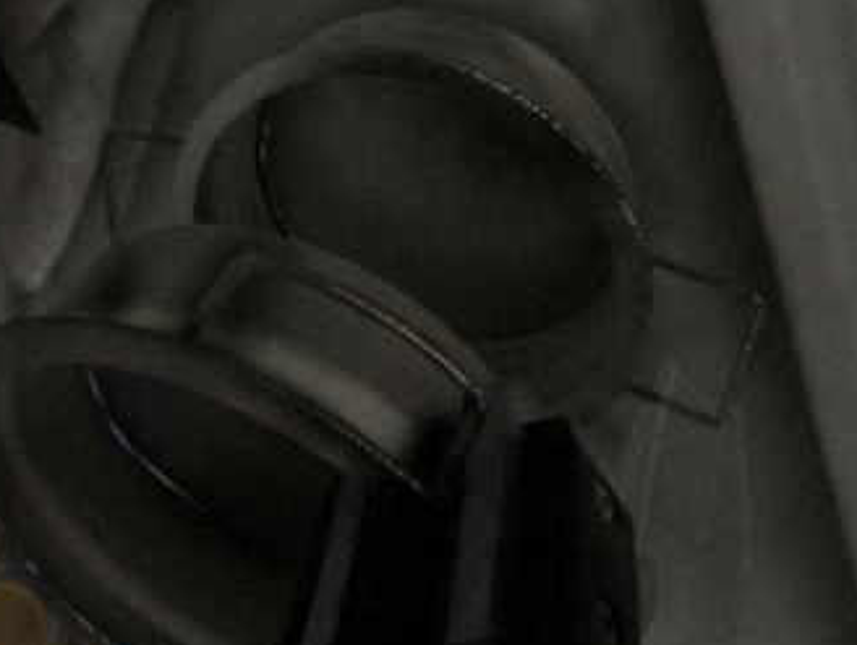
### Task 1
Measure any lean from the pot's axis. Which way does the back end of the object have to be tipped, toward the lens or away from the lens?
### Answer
Toward the lens
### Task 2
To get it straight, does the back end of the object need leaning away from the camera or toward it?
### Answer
Toward the camera
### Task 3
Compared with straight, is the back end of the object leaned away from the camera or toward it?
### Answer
Away from the camera
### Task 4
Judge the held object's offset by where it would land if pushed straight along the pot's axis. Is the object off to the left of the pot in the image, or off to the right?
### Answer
It's off to the left.
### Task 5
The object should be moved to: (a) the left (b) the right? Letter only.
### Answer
b
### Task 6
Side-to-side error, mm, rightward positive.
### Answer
-3.9 mm
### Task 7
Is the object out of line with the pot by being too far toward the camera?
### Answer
No
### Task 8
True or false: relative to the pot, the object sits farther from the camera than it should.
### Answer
True
